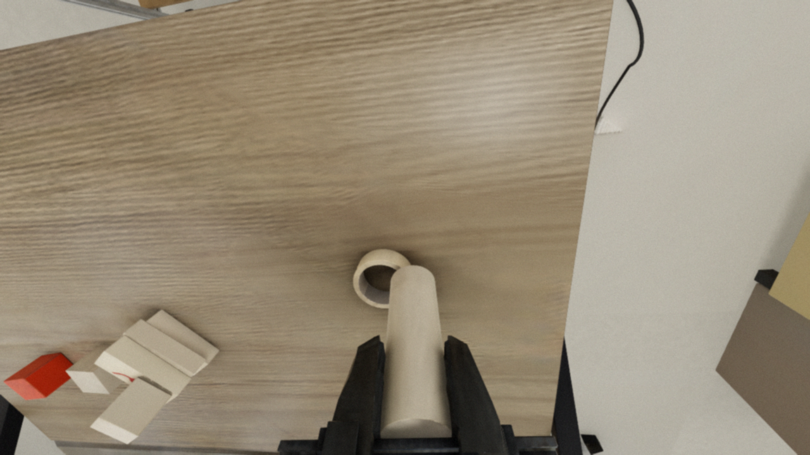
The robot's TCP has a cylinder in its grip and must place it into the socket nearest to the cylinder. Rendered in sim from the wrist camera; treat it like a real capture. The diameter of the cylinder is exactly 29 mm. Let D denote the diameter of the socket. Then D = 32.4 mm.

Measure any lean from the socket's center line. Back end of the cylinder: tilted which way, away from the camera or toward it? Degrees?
Away from the camera, 4°
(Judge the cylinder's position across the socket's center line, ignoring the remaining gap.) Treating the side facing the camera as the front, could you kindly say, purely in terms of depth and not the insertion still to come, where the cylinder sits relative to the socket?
In front of it
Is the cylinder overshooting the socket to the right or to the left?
right
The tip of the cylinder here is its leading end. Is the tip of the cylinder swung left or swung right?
It's swung left.
